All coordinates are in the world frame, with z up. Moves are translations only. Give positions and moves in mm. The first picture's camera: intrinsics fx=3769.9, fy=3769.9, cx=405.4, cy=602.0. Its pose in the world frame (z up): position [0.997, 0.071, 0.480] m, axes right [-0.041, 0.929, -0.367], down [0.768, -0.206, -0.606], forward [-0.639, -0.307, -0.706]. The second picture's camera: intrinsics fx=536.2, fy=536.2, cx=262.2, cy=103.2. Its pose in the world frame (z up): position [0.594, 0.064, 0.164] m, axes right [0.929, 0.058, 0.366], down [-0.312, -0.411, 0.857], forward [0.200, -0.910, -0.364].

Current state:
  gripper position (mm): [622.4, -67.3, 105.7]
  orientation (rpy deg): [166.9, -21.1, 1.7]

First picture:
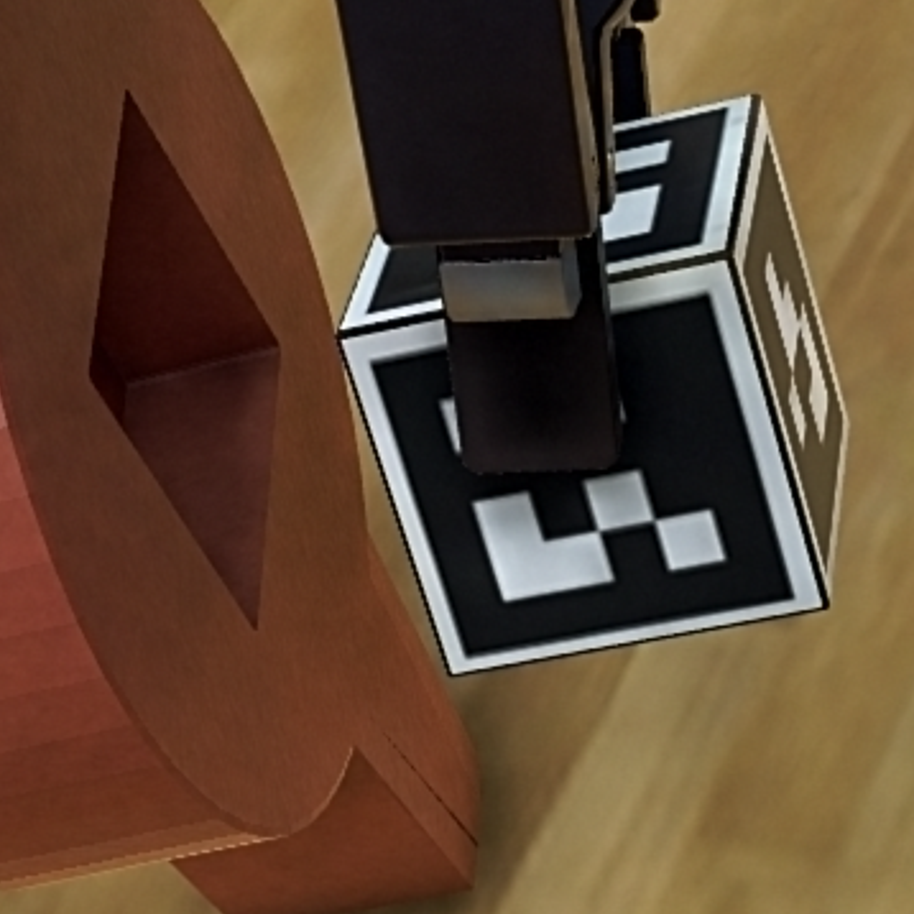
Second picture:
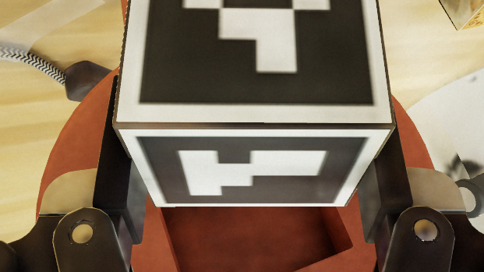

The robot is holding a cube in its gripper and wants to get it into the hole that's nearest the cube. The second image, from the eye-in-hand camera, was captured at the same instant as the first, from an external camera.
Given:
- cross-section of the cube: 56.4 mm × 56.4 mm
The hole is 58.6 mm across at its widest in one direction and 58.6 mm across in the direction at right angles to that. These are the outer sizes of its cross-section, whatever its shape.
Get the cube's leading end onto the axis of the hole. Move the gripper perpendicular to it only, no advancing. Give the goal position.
[615.1, -67.3, 121.5]
